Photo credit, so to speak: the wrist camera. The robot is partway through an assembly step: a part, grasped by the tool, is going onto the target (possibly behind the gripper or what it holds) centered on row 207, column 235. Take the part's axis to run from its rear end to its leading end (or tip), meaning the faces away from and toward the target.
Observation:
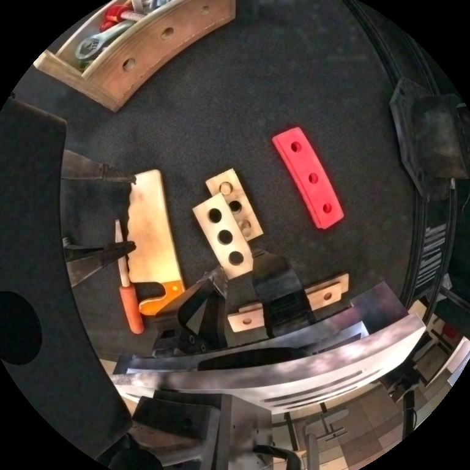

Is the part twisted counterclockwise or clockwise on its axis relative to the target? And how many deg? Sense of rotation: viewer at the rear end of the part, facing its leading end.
2 degrees counterclockwise
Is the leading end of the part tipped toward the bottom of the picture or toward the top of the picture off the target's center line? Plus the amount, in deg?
Can't tell exactly from this view: somewhere between 23 degrees up and 8 degrees down. I'd look again from closer, or from another side.
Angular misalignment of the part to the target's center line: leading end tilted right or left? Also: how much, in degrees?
Hard to tell from this view: probably between 6 degrees right and 38 degrees right. A closer look or another angle would help.
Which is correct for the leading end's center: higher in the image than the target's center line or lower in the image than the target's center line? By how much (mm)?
22.4 mm lower
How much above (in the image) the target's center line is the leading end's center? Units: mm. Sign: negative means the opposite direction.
-22.4
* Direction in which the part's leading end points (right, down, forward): [0.18, -0.19, 0.97]
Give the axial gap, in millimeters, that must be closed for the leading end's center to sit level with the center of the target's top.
Unclear from nearly end-on: probably 7 to 25 mm. A look from the side would settle it.
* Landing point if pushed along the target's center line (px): (226, 231)
